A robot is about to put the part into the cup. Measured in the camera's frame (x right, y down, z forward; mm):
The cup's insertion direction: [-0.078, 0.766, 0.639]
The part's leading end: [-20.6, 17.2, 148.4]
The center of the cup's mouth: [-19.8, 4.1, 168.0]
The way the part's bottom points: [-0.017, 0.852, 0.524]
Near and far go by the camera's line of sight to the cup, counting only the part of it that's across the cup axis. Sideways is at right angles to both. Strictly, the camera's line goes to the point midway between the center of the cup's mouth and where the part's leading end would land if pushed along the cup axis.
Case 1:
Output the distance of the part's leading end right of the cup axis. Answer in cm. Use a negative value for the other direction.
-0.33
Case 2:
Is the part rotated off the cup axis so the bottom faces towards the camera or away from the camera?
Towards
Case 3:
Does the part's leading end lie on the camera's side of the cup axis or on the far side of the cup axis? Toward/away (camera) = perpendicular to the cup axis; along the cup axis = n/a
Camera's side
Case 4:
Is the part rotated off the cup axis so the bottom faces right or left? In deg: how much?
Right, 3°
